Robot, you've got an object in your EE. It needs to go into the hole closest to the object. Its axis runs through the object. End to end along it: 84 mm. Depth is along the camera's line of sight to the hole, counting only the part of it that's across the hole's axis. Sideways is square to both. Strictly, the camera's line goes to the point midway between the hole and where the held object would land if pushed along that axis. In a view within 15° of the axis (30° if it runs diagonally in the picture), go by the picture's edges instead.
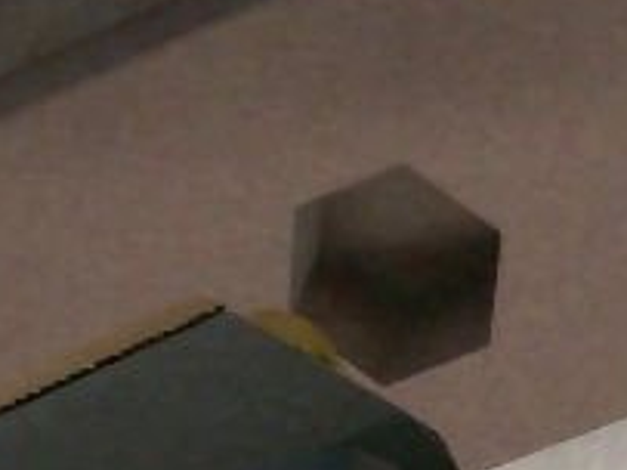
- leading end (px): x=269, y=367
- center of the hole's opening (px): x=392, y=277
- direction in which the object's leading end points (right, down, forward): [0.01, -0.43, 0.90]
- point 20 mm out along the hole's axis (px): x=372, y=334
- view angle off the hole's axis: 20.4°
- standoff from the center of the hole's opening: 46.5 mm
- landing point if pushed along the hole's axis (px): x=333, y=229
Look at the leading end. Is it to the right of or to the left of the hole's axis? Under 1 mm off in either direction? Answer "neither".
left
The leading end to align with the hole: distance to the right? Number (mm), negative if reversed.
9.0
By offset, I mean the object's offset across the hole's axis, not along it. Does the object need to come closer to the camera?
No.
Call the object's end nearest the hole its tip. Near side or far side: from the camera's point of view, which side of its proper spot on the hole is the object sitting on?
Near side
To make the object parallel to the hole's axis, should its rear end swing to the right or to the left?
left
